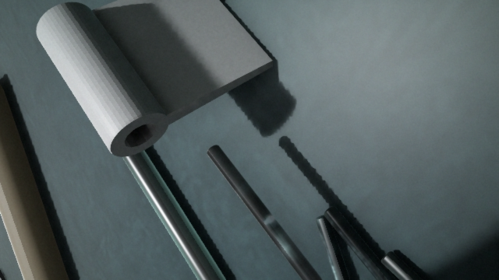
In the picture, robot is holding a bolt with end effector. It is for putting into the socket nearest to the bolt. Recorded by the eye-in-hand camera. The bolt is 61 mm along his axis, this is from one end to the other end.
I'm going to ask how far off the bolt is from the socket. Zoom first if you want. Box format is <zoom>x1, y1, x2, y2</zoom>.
<zoom>100, 50, 290, 240</zoom>
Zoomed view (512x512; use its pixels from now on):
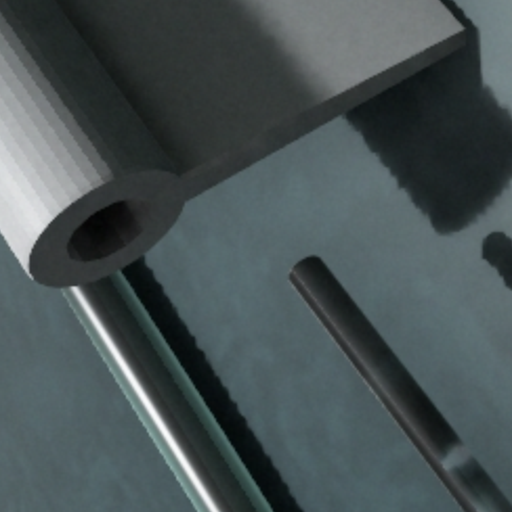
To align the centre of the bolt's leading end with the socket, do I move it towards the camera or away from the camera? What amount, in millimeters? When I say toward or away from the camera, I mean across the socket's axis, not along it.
Towards, 12.1 mm
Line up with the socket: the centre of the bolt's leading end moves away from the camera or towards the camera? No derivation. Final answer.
Towards
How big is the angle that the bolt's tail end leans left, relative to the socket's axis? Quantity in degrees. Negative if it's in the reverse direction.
-1
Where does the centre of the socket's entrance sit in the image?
(110, 230)
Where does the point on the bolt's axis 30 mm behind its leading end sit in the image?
(468, 482)
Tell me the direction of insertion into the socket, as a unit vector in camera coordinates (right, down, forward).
[-0.58, -0.74, 0.33]
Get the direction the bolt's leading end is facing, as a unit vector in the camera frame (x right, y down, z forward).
[-0.59, -0.73, 0.33]
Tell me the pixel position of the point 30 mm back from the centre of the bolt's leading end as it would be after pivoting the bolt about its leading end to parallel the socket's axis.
(464, 485)
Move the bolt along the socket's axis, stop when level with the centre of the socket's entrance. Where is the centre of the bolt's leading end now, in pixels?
(250, 196)
